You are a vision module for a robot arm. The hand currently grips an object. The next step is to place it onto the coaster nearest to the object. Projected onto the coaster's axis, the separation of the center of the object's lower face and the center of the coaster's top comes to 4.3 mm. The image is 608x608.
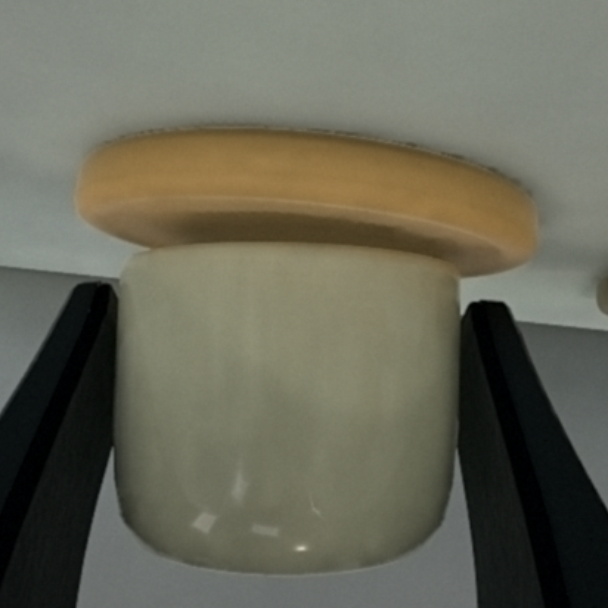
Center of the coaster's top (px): (305,241)
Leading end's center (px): (292,269)
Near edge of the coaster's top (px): (313,184)
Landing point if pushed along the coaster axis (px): (295,243)
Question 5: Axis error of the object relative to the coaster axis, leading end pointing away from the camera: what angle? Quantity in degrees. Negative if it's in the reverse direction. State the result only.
0
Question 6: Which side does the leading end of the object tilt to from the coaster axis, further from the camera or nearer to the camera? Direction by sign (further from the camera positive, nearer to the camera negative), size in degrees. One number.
0
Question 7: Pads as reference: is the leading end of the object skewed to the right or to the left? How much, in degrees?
0 degrees
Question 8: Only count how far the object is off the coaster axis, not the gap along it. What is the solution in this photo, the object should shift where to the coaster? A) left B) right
B
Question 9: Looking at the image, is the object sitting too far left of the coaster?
Yes
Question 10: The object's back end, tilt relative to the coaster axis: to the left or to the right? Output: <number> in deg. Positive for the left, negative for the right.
-4
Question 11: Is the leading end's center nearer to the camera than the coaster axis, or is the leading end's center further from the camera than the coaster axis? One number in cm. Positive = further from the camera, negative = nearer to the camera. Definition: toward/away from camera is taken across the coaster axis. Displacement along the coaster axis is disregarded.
+0.32
